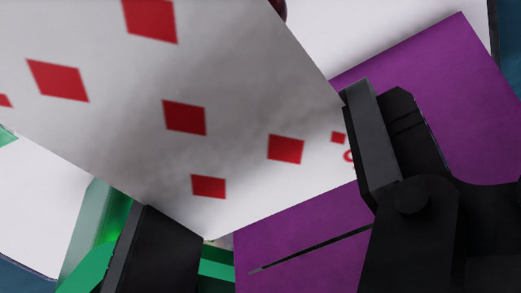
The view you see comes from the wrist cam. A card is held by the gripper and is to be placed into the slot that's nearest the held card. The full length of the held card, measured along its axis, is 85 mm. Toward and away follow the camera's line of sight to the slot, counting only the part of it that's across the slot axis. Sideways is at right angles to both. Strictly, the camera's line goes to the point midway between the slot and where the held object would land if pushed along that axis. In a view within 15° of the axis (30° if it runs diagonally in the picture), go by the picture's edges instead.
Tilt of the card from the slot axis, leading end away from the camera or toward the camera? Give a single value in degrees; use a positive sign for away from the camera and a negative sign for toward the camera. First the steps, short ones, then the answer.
Leading end at (290, 206)
50 mm back along its center line: (161, 100)
If it were straight, that would be at (161, 97)
The difference has a component of 1.9 px toward the camera
At about 2.51 px/mm, that's 1.9 / 2.51 = 0.8 mm
Its back end leans asin(0.8 / 50) = 1° that way, so its leading end points away from the camera
=> 1
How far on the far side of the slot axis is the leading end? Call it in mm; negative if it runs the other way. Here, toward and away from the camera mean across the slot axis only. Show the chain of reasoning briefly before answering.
Leading end at (290, 206), slot at (331, 241)
Gap along the axis ≈ 39.9 mm
Pushed straight in, it lands at (353, 259)
Its miss has a component of 28.4 px toward the camera
Scale that way ≈ 2.62 px/mm
Offset = 28.4 / 2.62 = 10.8 mm
=> -10.8
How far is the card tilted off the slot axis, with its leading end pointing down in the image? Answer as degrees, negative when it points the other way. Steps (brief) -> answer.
Leading end at (290, 206)
50 mm back along its center line: (161, 100)
If it were straight, that would be at (161, 97)
The difference has a component of 2.1 px down in the image
At about 5.15 px/mm, that's 2.1 / 5.15 = 0.4 mm
Its back end leans asin(0.4 / 50) = 0° that way
=> 0
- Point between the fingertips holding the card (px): (262, 172)
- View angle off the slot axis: 35 degrees
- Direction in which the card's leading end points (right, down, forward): [0.55, 0.50, 0.67]
